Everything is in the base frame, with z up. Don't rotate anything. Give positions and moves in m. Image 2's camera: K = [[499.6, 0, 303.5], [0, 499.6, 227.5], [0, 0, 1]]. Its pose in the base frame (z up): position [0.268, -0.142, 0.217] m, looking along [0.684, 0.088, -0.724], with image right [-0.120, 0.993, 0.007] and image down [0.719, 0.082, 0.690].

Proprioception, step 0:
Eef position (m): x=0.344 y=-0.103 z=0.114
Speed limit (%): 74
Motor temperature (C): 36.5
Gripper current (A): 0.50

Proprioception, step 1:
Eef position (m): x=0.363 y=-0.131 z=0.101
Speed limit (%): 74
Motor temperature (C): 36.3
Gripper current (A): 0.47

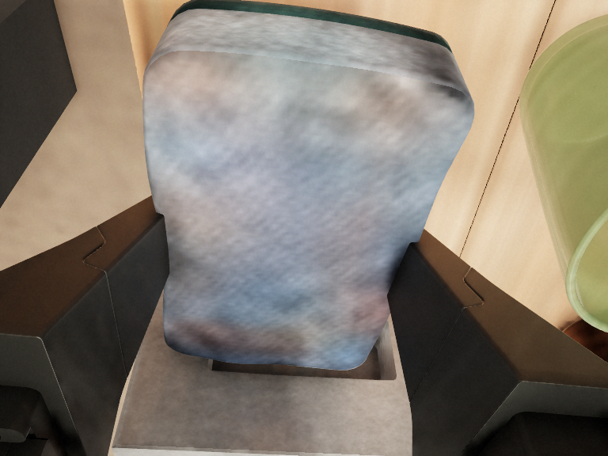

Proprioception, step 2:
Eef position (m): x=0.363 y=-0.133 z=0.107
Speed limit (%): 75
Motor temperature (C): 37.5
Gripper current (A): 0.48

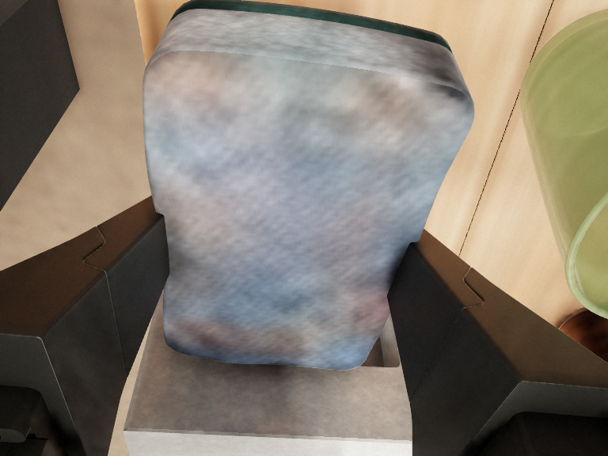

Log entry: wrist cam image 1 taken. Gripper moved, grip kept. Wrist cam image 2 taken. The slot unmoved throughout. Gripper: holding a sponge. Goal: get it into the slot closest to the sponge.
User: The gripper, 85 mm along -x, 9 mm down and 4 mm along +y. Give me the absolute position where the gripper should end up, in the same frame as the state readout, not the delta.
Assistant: x=0.278 y=-0.129 z=0.098
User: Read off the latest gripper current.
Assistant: 0.48 A
